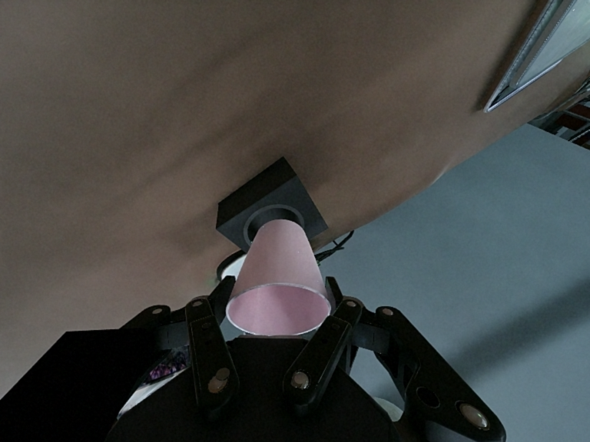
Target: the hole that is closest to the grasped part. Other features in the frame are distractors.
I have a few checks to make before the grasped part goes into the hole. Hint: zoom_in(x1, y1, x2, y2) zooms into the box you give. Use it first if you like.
zoom_in(190, 140, 380, 330)
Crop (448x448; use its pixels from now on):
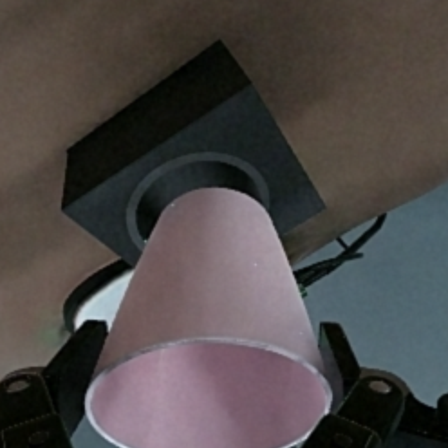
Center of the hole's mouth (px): (200,214)
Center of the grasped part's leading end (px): (215,231)
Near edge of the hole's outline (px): (184,163)
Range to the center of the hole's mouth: 21.5 cm
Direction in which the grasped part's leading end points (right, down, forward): [-0.05, -0.59, 0.81]
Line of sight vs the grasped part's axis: 41.5 degrees
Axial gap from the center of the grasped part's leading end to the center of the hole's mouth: 18.2 mm
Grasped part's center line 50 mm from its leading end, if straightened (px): (242,317)
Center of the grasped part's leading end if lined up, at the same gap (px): (207,238)
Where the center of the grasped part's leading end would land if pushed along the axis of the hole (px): (207,208)
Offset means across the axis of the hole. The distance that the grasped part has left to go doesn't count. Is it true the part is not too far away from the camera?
Yes
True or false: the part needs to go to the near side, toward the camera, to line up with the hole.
False
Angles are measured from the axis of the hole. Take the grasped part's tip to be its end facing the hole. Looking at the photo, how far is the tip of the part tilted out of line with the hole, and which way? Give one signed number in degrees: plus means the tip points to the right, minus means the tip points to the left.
12.5°
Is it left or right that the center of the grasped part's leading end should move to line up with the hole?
Left
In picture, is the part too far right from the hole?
Yes
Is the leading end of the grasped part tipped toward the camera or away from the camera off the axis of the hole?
Away
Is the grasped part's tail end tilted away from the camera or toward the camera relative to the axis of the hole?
Toward
